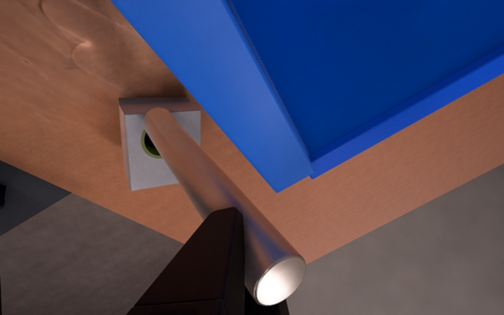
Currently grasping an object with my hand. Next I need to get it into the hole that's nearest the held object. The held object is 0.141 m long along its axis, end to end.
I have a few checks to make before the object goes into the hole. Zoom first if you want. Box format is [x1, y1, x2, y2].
[60, 40, 210, 190]
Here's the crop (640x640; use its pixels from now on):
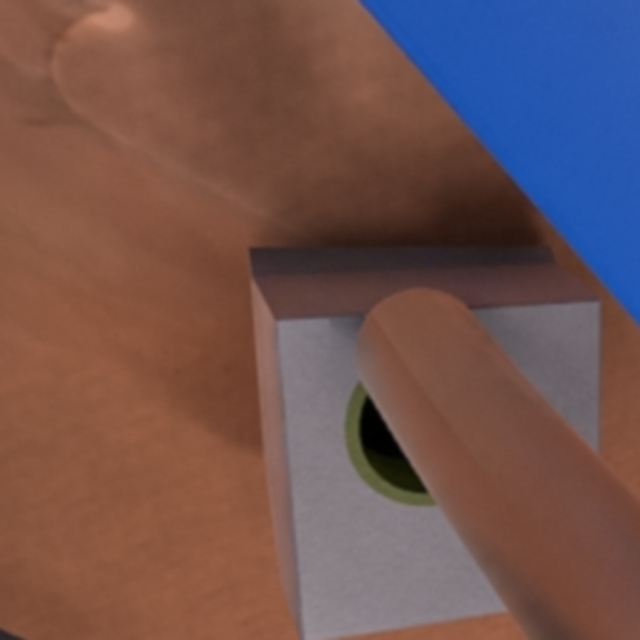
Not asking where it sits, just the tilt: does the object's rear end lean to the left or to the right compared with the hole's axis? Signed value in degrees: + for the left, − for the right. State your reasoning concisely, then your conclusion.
Leading end at [414, 344]
50 mm back along its center line: [522, 483]
If it were straight, that would be at [509, 467]
The difference has a component of 11.0 px to the right
At about 8.41 px/mm, that's 11.0 / 8.41 = 1.3 mm
Its rear end leans asin(1.3 / 50) = 1° that way, so its leading end points to the left
=> -1
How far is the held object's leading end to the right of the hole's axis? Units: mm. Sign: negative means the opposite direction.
-2.8
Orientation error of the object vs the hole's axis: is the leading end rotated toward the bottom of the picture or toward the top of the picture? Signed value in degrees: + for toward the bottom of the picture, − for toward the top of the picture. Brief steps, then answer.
Leading end at [414, 344]
50 mm back along its center line: [522, 483]
If it were straight, that would be at [509, 467]
The difference has a component of 18.3 px toward the bottom of the picture
At about 7.71 px/mm, that's 18.3 / 7.71 = 2.4 mm
Its rear end leans asin(2.4 / 50) = 3° that way, so its leading end points toward the top of the picture
=> -3
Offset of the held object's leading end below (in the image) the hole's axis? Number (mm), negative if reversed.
-15.3
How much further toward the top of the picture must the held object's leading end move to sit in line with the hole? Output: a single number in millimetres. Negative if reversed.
-15.3
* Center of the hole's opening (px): [435, 422]
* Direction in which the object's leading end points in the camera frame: [-0.48, -0.42, 0.77]
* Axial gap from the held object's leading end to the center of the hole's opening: 6.6 mm
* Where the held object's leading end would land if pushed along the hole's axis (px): [404, 332]
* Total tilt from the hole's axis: 3°
